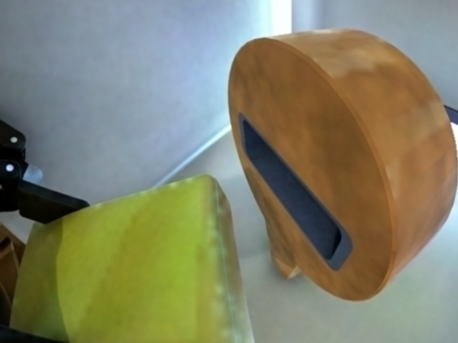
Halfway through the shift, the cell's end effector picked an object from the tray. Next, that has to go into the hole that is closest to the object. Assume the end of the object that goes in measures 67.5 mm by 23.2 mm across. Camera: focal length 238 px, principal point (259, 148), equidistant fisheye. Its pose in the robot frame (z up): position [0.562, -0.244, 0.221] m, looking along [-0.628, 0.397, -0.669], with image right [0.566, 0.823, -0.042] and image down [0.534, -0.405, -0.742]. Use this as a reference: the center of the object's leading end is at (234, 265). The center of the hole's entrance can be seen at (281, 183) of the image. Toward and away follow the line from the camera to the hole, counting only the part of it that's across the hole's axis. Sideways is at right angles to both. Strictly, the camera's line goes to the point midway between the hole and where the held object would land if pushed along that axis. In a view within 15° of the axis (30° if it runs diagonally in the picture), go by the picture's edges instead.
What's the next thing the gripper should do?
Tilt the object's back end 10 deg down in the image and 17 deg toward the camera, pivoting on its leading end. Shift the object 19.2 mm up in the image and 10.6 mm away from the camera. Then push it straight in.

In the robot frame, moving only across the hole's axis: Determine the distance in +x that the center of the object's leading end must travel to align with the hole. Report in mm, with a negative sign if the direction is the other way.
-21.8

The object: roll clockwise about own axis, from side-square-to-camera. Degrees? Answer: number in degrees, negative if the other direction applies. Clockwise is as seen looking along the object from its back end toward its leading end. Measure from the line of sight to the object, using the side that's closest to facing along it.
-21

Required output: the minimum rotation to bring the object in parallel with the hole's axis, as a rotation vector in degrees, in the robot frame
[-10, 1, 17]

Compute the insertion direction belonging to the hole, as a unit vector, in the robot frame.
[0.11, 0.99, 0.00]

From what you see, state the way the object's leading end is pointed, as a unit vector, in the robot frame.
[0.39, 0.90, 0.17]
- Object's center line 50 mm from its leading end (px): (112, 282)
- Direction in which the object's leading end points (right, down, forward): [0.96, -0.29, 0.00]
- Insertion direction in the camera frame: [0.88, -0.34, 0.32]
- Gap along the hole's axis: 30.4 mm
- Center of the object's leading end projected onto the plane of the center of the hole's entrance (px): (314, 224)
